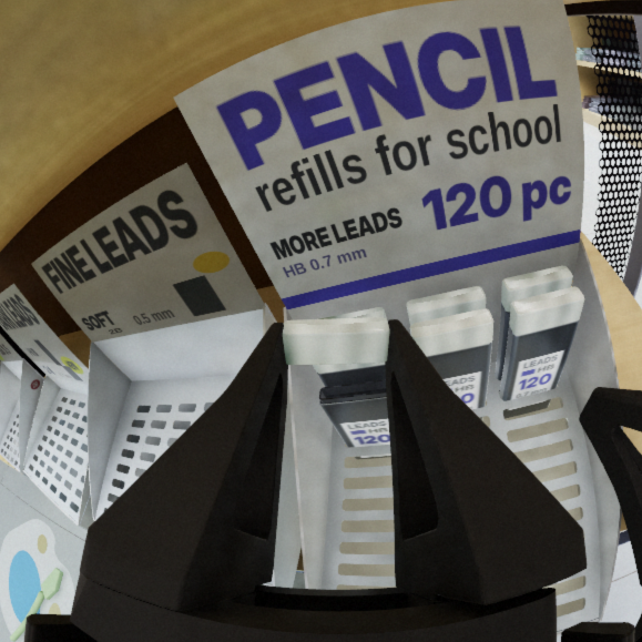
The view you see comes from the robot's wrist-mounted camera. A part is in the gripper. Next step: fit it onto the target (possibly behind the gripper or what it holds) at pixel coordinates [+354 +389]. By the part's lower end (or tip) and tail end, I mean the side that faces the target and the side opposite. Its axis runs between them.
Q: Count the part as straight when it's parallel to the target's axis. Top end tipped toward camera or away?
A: away

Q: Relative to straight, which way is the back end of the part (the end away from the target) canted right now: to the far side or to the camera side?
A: Far side

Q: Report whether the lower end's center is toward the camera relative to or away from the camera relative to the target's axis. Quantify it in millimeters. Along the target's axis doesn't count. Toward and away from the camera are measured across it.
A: toward, 9 mm

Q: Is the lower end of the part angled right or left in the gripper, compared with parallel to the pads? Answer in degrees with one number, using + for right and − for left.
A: +1

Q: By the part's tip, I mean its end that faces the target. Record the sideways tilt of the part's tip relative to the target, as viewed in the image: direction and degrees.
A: Left, 18°

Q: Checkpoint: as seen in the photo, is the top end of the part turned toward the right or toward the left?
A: right

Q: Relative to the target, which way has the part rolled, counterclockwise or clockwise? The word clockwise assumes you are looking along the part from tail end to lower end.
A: counterclockwise

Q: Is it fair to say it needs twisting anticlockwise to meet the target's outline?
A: No

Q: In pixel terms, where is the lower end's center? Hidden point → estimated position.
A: (336, 356)

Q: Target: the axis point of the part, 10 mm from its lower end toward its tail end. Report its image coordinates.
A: (335, 330)

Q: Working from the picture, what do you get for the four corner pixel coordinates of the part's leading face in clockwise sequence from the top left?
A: (287, 350), (385, 347), (388, 363), (284, 366)

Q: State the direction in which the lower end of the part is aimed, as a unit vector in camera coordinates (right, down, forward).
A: [0.09, 0.86, 0.50]

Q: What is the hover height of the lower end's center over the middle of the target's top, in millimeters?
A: 33 mm

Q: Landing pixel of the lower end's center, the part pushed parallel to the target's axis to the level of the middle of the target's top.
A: (359, 408)

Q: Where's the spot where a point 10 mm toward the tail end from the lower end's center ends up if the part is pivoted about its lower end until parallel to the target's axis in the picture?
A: (326, 335)
